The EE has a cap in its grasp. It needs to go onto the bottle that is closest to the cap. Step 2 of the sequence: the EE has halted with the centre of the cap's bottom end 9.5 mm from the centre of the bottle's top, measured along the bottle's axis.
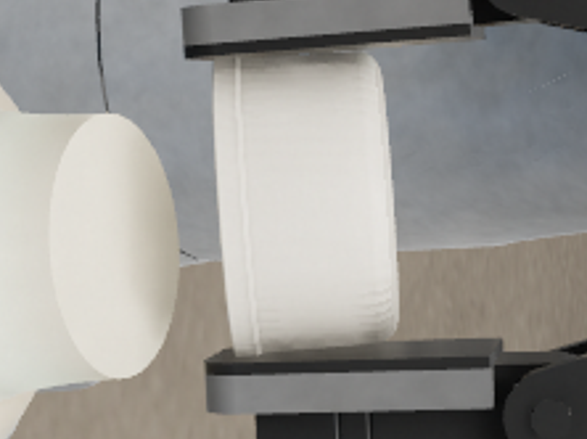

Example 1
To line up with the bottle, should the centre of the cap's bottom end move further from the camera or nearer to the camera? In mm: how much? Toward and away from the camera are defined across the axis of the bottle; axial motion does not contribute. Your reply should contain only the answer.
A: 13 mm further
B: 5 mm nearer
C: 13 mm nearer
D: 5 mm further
C
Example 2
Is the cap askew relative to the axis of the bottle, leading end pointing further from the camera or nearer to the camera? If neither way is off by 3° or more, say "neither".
Nearer
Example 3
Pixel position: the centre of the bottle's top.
(117,245)
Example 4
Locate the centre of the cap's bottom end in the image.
(225,207)
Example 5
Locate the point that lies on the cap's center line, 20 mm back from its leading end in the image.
(375,196)
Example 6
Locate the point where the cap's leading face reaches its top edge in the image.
(214,56)
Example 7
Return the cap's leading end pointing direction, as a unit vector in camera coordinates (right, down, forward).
[-0.99, 0.07, 0.07]
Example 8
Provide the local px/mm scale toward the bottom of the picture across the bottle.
7.7
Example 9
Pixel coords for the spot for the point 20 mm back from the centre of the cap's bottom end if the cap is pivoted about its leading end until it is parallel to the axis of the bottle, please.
(364,198)
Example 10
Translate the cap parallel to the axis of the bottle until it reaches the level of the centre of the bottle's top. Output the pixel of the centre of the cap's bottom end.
(162,211)
